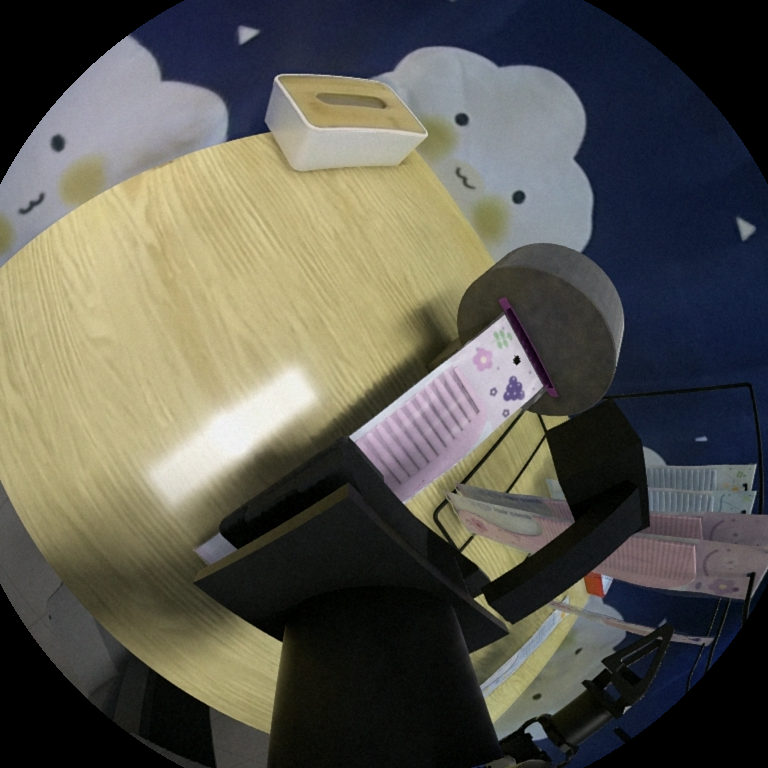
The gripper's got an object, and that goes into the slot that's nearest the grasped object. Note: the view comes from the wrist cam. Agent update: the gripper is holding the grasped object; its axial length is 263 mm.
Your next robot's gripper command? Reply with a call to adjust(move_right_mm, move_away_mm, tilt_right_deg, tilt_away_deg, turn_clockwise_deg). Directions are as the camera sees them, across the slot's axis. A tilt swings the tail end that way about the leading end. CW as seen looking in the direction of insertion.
adjust(1.5, 0.7, 11, -17, 0)
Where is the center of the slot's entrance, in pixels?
(530, 350)
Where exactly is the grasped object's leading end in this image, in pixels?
(527, 351)
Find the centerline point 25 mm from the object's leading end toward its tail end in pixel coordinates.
(503, 374)
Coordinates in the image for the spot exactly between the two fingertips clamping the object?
(363, 482)
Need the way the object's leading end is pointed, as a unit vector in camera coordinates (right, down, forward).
[0.78, -0.61, 0.10]
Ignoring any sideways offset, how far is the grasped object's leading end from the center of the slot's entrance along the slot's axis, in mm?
3.5 mm
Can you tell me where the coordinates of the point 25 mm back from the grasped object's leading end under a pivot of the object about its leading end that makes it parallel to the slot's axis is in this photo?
(512, 373)
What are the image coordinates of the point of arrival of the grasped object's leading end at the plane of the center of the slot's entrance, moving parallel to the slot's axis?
(529, 348)
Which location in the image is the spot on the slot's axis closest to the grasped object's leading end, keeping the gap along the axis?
(528, 353)
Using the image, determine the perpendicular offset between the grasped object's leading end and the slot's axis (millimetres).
1.6
